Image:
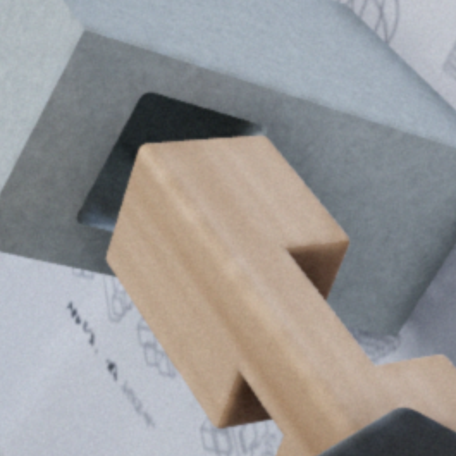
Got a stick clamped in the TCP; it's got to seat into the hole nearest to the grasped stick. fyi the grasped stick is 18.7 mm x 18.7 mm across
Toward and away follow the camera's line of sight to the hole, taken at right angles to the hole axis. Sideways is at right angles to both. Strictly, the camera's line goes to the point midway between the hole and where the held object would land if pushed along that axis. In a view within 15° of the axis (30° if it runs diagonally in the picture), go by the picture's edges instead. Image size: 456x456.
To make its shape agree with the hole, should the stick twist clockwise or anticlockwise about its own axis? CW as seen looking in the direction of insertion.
Clockwise

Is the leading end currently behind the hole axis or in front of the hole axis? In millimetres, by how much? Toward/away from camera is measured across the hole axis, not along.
In front, 1.7 mm

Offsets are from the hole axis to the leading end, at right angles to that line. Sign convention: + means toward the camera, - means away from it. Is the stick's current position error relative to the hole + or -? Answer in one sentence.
The error is +.

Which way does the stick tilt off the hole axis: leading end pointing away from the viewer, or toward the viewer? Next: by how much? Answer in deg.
Toward, 7.4°
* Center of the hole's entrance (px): (172, 174)
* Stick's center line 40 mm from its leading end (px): (347, 420)
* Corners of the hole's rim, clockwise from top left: (144, 89), (270, 127), (198, 251), (72, 222)
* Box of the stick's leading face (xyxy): [101, 130, 266, 259]
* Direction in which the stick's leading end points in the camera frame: [-0.45, -0.59, 0.67]
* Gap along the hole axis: 6.5 mm
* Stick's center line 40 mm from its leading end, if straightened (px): (329, 399)
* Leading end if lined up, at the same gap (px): (192, 201)
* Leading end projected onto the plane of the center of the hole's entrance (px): (164, 168)
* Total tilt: 7.4°
